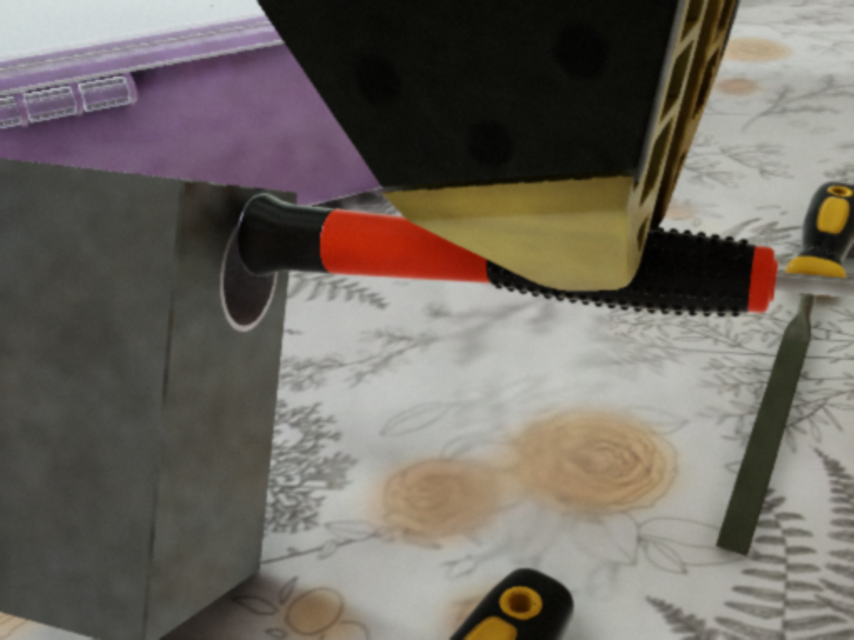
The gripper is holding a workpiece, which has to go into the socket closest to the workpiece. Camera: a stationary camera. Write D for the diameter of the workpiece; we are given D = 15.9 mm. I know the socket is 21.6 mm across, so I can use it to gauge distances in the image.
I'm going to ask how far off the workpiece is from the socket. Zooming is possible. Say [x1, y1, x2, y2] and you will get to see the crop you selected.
[170, 120, 530, 480]
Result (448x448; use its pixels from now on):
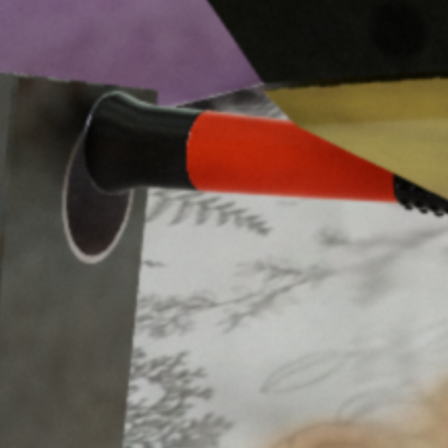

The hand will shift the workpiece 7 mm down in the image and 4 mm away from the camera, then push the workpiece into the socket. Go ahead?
Not yet. Swing the workpiece's rear end 3.6° away from the camera, pivoting on its leading end. Then make that move, and push it straight in.

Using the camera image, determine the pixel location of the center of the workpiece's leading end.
(105, 142)

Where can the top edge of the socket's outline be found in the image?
(109, 120)

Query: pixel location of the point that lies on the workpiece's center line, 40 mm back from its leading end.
(349, 164)

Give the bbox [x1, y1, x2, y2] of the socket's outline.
[66, 120, 131, 255]

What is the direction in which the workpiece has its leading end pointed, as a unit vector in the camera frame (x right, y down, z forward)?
[-0.93, -0.11, 0.35]

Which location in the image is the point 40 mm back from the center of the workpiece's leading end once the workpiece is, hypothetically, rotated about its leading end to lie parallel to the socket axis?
(353, 174)

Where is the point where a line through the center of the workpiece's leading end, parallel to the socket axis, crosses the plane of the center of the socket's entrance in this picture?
(93, 140)
